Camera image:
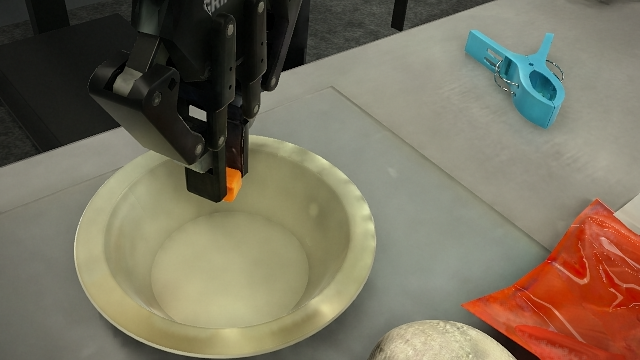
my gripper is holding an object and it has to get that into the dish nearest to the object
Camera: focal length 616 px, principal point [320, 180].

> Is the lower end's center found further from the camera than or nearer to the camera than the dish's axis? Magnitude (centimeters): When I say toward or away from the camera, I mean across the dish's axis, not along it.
Further, 1.75 cm
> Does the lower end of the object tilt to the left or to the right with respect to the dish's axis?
Right
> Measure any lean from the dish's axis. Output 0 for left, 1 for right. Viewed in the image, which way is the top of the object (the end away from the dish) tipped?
0
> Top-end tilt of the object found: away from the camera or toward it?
The top end is tilted 4.2° away from the camera.
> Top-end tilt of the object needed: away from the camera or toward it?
The top end needs tilting 4.2° toward the camera.
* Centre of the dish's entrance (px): [229, 225]
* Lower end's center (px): [220, 191]
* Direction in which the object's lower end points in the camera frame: [0.00, 0.78, 0.63]
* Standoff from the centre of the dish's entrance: 0.89 cm
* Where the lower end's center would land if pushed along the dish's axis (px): [221, 202]
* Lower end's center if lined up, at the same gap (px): [229, 213]
